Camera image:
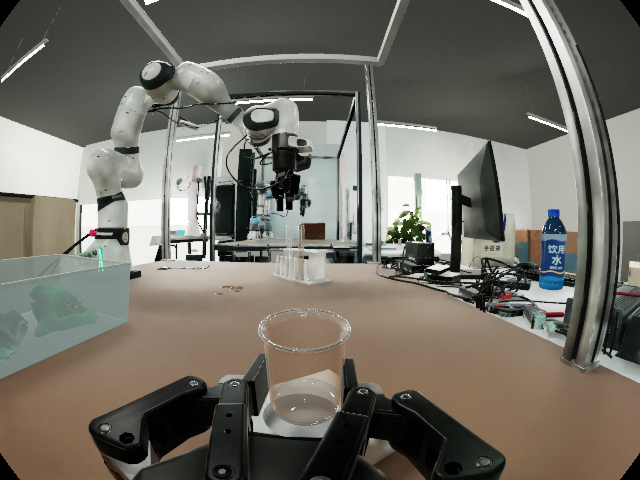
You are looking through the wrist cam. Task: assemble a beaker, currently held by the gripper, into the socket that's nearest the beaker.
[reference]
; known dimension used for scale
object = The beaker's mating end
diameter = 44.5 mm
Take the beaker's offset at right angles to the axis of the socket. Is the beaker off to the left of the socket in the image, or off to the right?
It's off to the right.
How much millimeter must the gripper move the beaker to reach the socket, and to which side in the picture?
3.2 mm to the left
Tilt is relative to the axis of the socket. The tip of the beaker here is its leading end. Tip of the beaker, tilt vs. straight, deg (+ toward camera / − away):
-8°
